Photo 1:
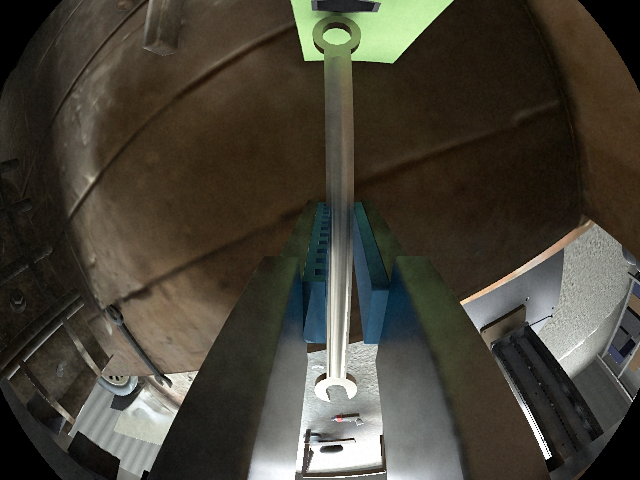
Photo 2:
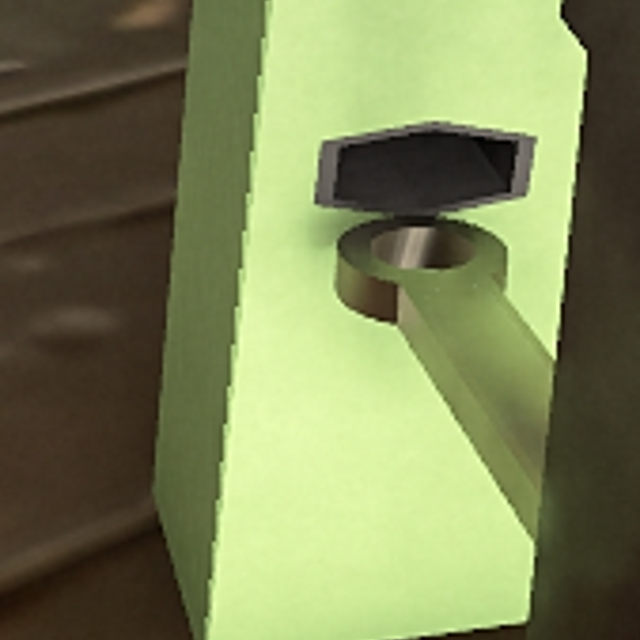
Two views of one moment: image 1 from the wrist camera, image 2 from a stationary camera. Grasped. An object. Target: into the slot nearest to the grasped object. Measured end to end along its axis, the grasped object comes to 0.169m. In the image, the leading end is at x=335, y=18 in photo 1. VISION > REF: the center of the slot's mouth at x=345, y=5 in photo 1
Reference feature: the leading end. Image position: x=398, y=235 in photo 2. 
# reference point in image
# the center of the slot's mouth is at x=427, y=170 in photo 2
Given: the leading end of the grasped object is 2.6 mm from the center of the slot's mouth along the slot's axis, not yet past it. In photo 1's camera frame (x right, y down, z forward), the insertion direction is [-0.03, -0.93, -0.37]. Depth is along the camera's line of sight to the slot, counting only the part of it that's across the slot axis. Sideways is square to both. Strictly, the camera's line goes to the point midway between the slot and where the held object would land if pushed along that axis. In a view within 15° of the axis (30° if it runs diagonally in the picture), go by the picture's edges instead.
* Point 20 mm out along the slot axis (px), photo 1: x=348, y=52
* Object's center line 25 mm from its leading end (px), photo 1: x=338, y=75
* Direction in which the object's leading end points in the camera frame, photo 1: [-0.01, -0.96, -0.28]
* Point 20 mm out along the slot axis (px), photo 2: x=489, y=267
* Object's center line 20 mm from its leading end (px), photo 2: x=458, y=321
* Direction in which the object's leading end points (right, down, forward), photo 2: [-0.38, -0.32, 0.87]
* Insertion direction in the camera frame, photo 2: [-0.38, -0.40, 0.83]
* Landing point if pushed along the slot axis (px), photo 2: x=391, y=222
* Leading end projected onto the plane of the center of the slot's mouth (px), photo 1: x=335, y=13
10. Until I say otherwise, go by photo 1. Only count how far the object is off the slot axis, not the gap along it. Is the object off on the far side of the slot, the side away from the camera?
Yes
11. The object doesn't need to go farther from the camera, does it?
No, it doesn't.
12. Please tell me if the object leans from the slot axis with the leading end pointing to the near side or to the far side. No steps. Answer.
Far side
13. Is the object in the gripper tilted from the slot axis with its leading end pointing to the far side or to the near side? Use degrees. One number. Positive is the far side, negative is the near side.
6
